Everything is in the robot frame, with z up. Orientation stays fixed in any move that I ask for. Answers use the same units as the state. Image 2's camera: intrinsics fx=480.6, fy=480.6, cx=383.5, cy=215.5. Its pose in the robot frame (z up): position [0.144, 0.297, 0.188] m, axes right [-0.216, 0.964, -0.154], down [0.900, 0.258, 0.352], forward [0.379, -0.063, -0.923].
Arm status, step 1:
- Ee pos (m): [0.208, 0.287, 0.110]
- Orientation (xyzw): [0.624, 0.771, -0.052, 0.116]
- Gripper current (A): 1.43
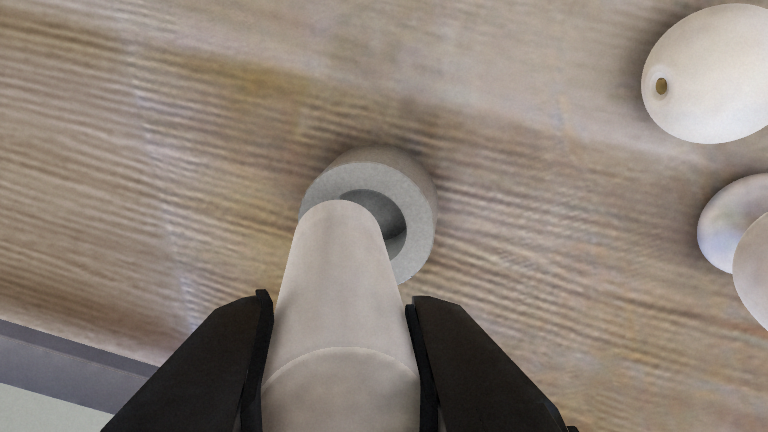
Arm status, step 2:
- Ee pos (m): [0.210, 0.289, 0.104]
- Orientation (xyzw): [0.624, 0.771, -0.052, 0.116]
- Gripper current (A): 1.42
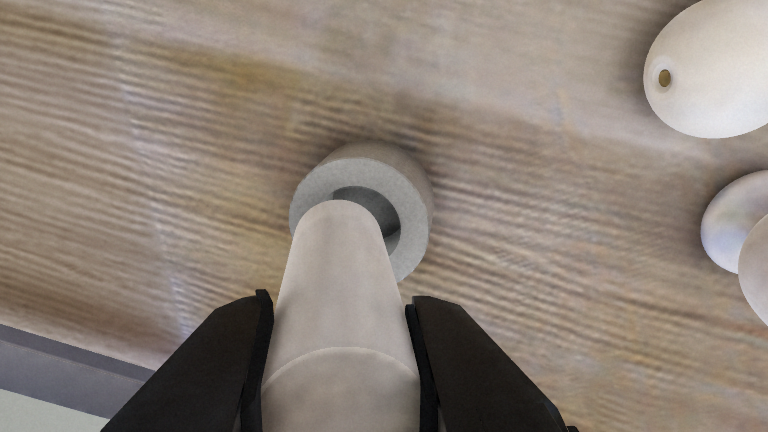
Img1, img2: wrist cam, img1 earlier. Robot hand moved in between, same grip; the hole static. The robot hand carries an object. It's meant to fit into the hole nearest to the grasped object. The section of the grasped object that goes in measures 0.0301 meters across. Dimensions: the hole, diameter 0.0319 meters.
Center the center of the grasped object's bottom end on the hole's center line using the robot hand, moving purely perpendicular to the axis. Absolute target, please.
[0.209, 0.293, 0.104]
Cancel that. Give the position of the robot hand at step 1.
[0.208, 0.287, 0.110]
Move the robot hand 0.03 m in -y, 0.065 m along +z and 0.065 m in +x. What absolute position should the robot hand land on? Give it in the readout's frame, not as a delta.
[0.275, 0.259, 0.169]
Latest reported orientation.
[0.624, 0.771, -0.052, 0.116]
